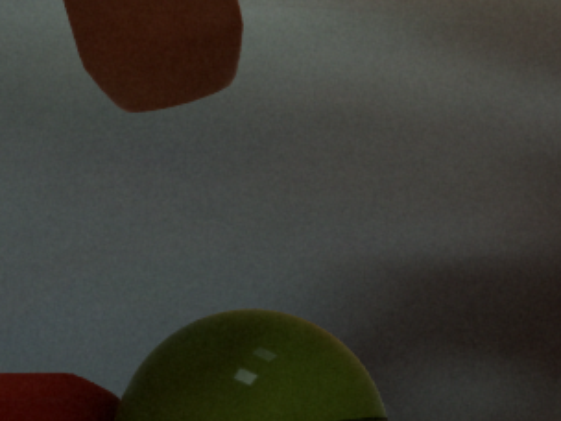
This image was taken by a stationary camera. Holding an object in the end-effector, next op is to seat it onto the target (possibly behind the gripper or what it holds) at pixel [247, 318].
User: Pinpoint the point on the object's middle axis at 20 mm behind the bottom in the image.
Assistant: [194, 153]
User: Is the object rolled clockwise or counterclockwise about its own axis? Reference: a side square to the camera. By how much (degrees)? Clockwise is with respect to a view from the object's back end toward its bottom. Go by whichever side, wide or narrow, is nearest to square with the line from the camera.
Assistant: 3 degrees clockwise
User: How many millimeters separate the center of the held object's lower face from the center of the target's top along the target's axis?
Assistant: 3 mm
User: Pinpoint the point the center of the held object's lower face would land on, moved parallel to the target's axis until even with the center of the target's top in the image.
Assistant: [240, 344]
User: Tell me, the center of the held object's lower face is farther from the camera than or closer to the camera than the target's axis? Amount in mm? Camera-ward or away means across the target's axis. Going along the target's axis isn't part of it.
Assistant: 8 mm closer
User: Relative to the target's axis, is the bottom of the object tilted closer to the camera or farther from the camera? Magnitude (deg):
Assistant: 2 degrees closer
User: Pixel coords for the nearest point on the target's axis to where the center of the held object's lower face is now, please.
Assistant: [246, 294]
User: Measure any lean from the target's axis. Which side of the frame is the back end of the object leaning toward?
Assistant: Left
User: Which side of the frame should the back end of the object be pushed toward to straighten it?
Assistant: Right
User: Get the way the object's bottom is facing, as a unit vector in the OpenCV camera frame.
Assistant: [0.23, 0.93, 0.30]
